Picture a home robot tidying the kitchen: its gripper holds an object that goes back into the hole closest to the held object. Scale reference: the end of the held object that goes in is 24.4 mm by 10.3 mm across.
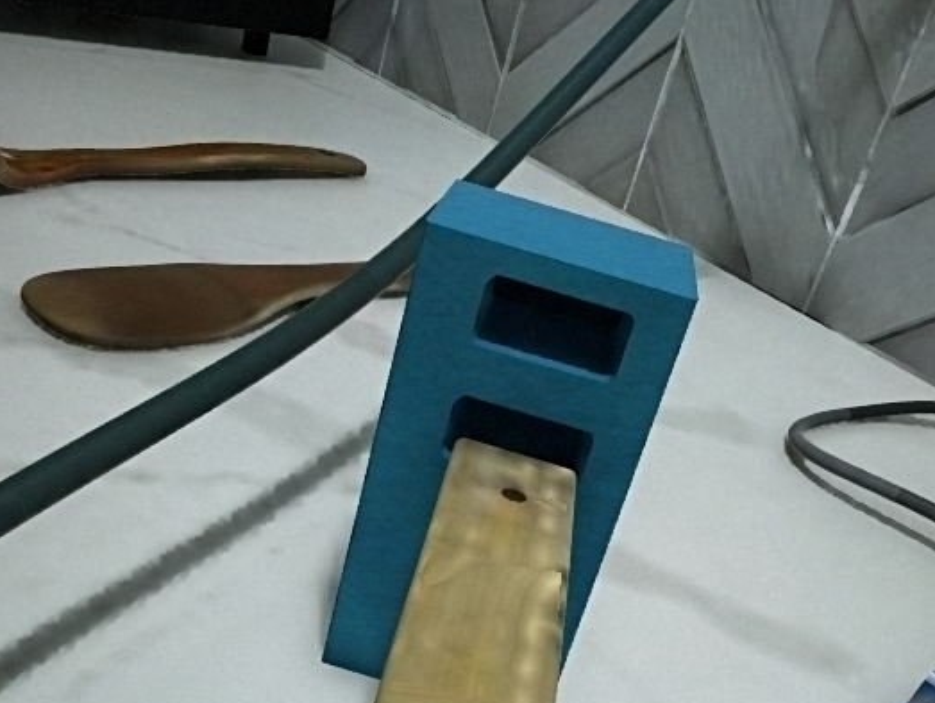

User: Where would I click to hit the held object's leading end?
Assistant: (511, 471)
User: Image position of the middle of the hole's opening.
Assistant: (516, 445)
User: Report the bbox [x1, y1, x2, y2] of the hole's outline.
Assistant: [438, 392, 596, 497]
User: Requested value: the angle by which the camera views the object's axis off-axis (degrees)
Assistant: 26
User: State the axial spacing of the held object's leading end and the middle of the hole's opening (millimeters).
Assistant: 7.3
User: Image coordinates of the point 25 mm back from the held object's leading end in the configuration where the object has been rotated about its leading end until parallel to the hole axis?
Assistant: (494, 536)
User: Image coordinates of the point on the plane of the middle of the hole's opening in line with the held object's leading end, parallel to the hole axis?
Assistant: (515, 455)
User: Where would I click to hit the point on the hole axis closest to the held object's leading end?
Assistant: (512, 461)
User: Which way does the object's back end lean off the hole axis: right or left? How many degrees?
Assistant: 1 degree right
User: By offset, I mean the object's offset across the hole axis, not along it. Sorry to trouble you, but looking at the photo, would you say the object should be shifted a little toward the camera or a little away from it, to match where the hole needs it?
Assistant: toward
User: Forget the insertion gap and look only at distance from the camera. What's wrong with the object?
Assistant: Too far from the camera.
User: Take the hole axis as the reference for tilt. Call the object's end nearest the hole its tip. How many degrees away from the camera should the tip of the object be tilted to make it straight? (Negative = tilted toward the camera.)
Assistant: -2°
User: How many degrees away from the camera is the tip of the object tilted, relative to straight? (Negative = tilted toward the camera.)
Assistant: 2°
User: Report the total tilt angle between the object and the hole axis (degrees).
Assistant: 2
